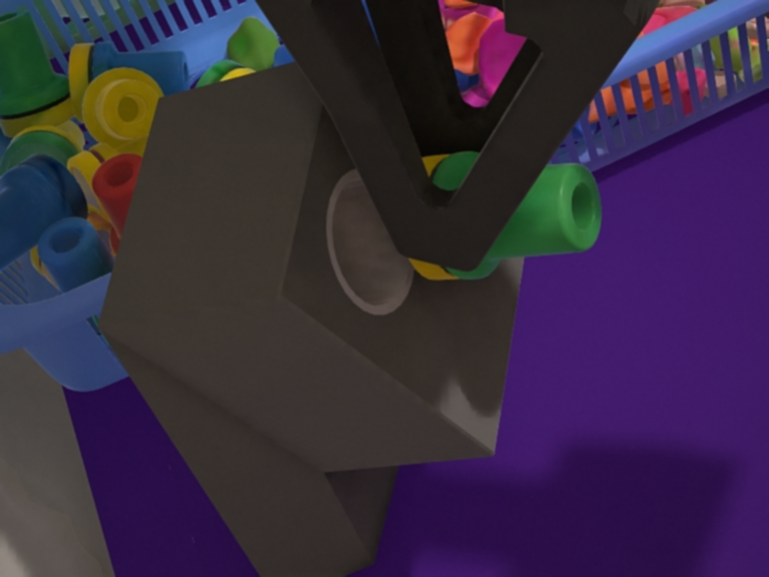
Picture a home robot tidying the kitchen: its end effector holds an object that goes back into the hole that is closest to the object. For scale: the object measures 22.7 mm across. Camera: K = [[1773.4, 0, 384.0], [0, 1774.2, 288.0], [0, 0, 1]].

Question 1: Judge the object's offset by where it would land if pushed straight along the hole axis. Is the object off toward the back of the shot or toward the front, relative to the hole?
Toward the back

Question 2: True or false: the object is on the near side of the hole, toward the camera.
False

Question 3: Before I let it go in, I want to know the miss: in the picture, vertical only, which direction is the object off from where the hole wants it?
Up

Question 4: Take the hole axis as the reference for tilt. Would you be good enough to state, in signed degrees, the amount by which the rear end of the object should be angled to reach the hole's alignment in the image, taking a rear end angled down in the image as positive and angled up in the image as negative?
-6°

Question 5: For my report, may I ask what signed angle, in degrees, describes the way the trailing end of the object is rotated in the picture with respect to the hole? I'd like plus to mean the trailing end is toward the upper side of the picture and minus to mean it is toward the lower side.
-6°
